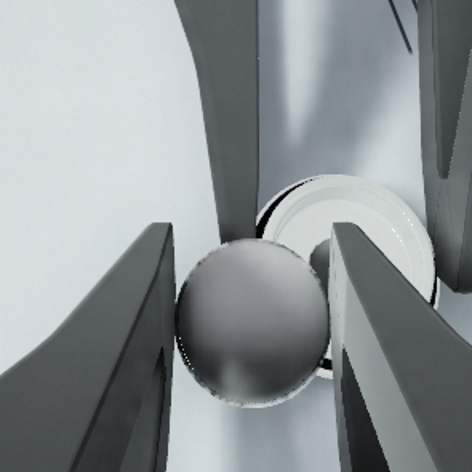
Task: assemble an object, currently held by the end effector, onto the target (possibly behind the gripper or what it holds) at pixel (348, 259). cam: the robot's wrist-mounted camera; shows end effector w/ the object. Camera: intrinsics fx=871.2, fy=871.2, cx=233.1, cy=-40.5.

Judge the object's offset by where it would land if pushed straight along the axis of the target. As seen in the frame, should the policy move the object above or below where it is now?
Above
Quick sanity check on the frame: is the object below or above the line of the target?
Below
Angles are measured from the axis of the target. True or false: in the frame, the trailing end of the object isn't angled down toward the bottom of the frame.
False
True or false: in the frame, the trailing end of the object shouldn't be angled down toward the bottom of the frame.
True
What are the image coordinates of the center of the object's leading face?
(252, 321)
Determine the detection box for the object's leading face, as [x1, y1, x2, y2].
[175, 241, 329, 407]
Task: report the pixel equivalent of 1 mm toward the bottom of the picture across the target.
7.2
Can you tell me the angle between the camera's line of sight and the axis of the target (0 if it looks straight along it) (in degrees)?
17°
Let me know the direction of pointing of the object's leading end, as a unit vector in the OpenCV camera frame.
[0.02, 0.46, 0.89]
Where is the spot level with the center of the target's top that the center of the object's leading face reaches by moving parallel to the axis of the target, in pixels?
(249, 332)
